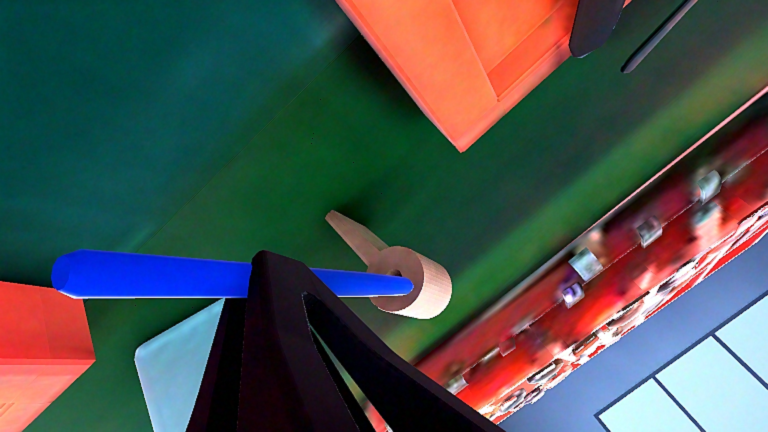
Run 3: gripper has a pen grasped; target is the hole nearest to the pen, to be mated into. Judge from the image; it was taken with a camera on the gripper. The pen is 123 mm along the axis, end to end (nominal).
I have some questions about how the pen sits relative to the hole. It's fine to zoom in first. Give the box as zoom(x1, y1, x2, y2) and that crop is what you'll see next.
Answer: zoom(360, 240, 460, 340)
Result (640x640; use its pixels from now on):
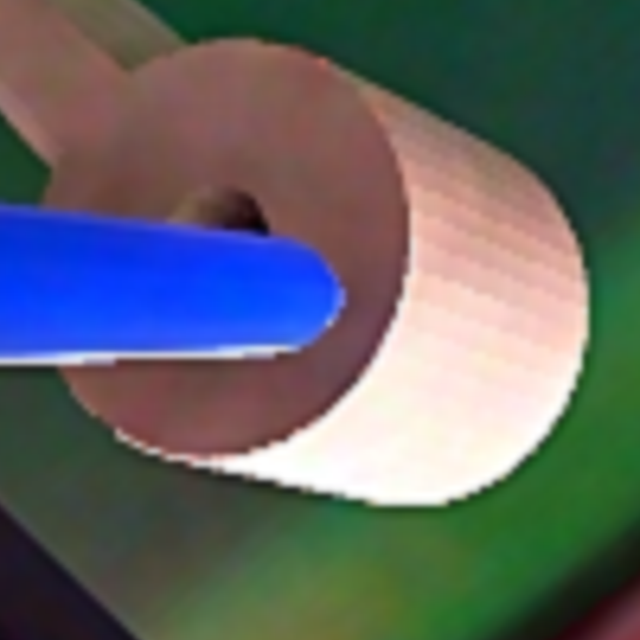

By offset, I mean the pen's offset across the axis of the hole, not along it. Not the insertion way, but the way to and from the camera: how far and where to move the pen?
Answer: 9.4 mm farther from the camera

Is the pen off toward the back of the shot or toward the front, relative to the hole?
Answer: Toward the front
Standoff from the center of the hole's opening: 2.9 mm
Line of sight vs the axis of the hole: 28.1°

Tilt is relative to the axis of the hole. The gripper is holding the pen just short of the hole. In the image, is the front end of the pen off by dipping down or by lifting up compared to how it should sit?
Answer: up

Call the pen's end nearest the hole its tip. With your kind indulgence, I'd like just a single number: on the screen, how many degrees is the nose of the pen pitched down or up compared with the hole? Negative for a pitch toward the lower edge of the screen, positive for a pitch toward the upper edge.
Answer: +7.4°
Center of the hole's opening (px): (215, 244)
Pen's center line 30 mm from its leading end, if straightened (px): (79, 212)
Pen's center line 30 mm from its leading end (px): (61, 286)
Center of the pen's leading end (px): (319, 296)
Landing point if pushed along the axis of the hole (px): (339, 303)
